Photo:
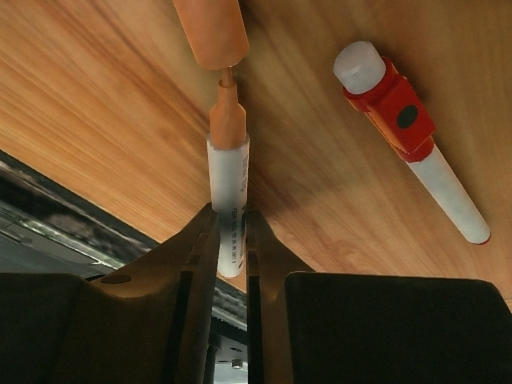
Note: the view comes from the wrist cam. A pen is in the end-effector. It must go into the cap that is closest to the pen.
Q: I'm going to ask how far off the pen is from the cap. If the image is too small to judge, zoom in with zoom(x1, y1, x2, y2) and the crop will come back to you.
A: zoom(160, 0, 320, 160)
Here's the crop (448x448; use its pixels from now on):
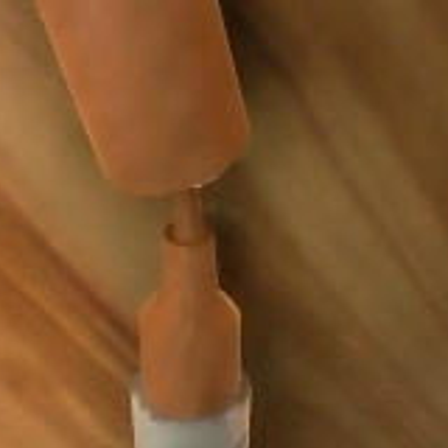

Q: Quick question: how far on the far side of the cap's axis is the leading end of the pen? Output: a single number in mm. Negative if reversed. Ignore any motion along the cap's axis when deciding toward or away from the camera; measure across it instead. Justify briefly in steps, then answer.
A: Leading end at (188, 184), cap at (176, 151)
Gap along the axis ≈ 4.7 mm
Pushed straight in, it lands at (172, 137)
Its miss has a component of 14.3 px further from the camera
Scale that way ≈ 6.65 px/mm
Offset = 14.3 / 6.65 = 2.2 mm
Final answer: 2.2

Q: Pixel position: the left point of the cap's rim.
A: (113, 172)

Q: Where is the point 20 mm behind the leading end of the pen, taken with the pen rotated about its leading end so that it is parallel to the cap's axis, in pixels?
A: (241, 349)
